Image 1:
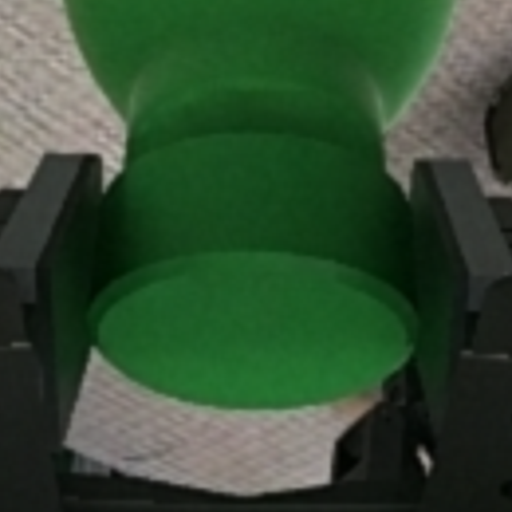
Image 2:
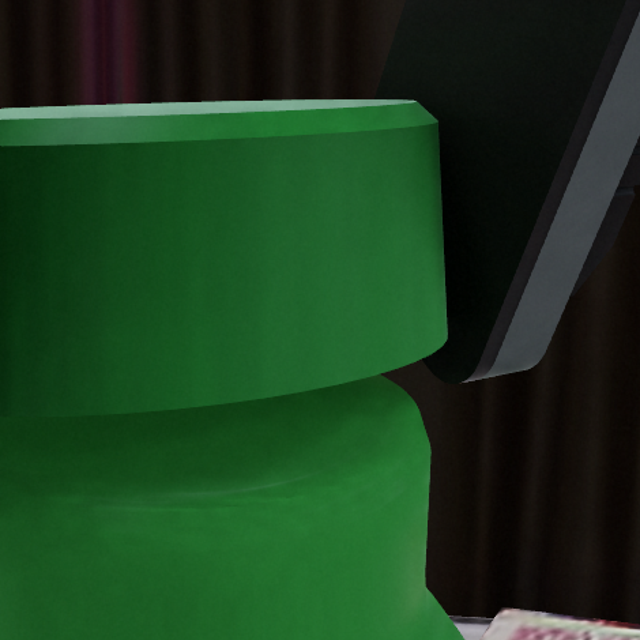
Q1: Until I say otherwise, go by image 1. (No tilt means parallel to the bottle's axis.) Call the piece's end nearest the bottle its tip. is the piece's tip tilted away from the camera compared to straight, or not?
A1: no

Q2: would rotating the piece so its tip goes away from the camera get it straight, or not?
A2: yes

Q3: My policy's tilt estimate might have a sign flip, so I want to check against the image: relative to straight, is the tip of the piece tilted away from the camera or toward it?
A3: The tip is tilted toward the camera.

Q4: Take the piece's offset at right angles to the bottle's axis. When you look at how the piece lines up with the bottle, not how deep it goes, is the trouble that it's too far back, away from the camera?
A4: Yes

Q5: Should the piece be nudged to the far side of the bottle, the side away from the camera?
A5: No
